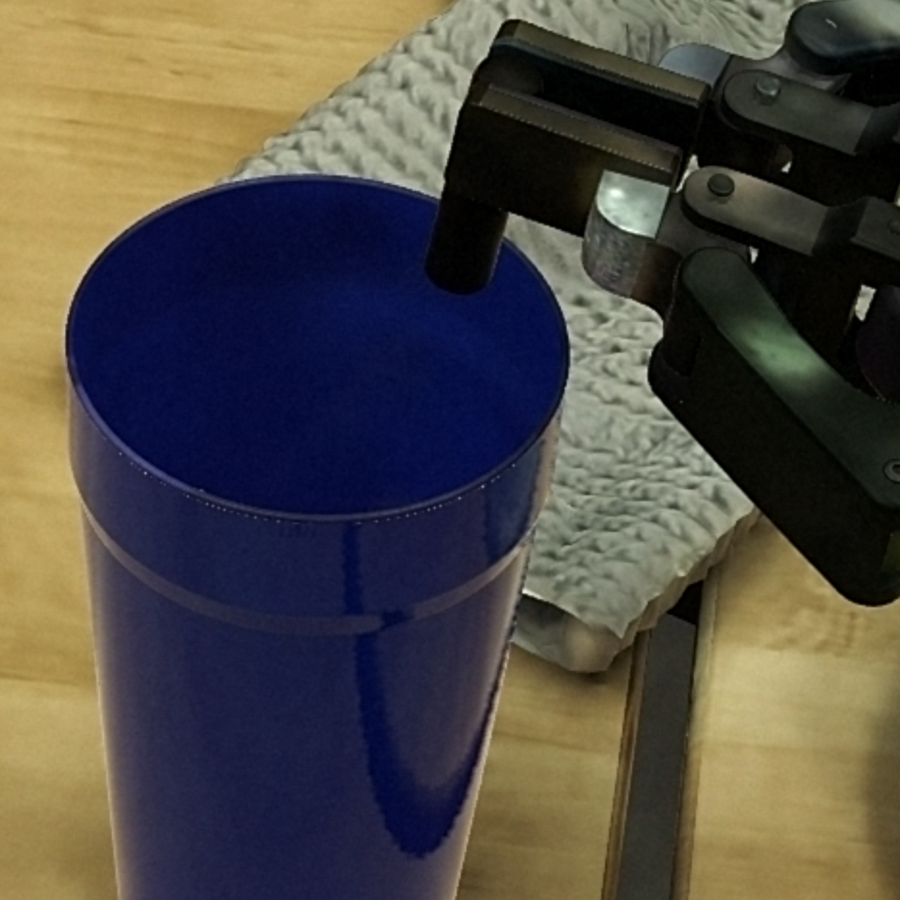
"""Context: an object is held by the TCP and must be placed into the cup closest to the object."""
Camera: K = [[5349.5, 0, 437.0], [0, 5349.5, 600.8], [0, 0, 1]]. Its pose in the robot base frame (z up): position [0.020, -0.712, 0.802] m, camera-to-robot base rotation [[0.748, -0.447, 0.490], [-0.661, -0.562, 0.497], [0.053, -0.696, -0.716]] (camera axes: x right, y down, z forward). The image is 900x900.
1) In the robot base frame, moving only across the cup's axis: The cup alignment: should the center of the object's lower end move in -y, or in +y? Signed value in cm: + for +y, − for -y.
1.1
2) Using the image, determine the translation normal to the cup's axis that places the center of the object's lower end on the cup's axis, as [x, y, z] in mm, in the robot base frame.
[-21.7, 10.7, 0.0]
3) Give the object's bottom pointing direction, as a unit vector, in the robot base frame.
[-0.02, 0.16, -0.99]
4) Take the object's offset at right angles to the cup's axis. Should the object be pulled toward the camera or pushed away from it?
pulled
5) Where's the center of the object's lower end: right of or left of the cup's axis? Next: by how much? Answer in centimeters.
Right, 2.3 cm
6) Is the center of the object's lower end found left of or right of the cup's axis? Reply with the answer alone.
Right
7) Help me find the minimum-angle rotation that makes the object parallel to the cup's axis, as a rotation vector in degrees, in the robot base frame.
[-9, -1, 0]
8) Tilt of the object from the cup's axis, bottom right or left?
Left
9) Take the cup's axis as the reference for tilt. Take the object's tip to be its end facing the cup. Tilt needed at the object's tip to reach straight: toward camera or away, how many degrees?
Toward, 6°
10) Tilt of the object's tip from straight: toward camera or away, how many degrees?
Away, 6°
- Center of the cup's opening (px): [318, 340]
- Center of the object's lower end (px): [458, 268]
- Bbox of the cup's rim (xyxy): [74, 178, 560, 513]
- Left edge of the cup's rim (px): [73, 324]
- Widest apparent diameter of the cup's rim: 487 px
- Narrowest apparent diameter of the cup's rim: 332 px
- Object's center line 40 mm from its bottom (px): [500, 109]
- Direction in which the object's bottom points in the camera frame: [-0.17, 0.61, 0.77]
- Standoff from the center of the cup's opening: 1.2 cm
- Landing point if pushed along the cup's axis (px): [454, 320]
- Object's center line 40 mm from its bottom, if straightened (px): [471, 89]
